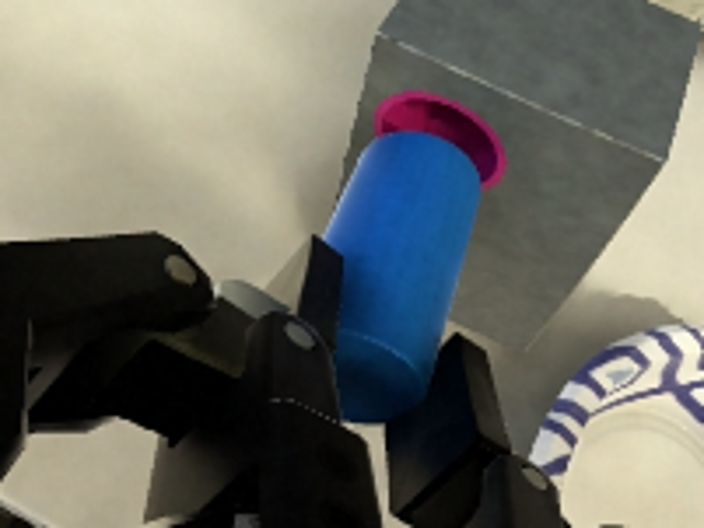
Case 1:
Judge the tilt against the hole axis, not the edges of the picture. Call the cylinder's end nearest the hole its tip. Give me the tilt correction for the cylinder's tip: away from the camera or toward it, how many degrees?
Toward the camera, 14°
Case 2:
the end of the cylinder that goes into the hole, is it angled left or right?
left
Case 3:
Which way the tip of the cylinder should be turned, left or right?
It should be turned to the right.
